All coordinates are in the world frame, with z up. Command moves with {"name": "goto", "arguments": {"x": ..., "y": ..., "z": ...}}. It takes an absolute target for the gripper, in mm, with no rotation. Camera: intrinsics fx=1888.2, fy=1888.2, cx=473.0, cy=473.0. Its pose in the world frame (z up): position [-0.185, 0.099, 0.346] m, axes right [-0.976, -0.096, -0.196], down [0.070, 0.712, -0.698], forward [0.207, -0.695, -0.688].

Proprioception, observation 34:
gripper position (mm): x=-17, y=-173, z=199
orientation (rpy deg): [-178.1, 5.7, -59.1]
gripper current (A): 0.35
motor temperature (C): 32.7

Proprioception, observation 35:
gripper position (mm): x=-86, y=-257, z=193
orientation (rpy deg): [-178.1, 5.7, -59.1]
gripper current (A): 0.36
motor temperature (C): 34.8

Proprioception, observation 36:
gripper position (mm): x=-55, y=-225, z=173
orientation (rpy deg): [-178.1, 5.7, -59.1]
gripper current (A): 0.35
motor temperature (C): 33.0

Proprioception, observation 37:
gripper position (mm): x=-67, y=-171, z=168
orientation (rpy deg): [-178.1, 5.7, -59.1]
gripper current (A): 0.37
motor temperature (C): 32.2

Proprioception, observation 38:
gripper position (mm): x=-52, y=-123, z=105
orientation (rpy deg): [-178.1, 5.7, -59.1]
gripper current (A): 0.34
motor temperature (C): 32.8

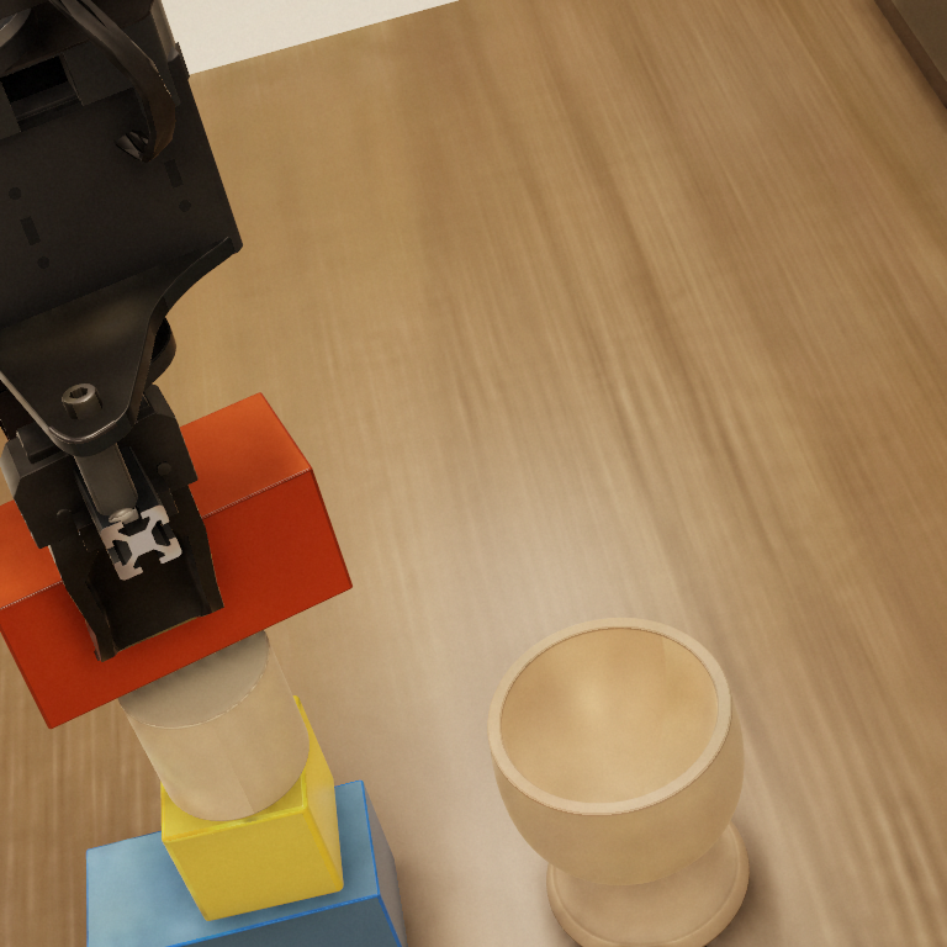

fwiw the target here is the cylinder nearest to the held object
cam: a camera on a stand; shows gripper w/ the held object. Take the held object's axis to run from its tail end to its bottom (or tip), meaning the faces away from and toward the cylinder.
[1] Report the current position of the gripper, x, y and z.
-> x=-52, y=-123, z=105
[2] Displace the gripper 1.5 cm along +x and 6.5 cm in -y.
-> {"name": "goto", "arguments": {"x": -37, "y": -188, "z": 105}}
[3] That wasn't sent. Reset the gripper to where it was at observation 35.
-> {"name": "goto", "arguments": {"x": -86, "y": -257, "z": 193}}
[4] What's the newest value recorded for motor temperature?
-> 32.8 C
